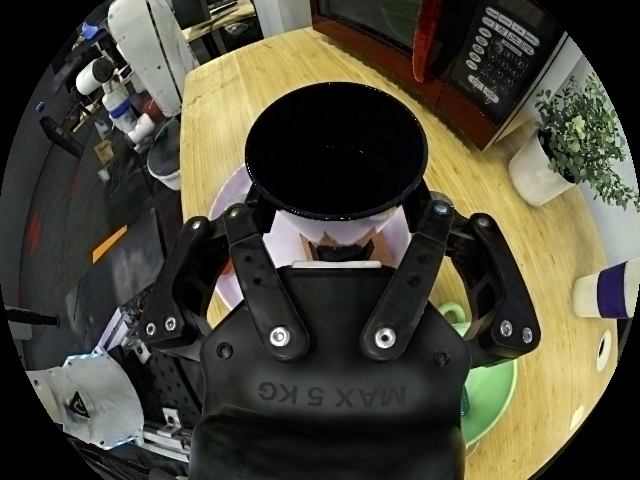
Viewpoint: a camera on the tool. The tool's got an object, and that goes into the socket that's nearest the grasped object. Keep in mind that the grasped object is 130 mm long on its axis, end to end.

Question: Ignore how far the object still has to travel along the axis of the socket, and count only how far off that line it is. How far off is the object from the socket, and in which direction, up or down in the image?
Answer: 6.7 mm up
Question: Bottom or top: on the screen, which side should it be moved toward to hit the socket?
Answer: bottom
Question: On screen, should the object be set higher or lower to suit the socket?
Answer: lower
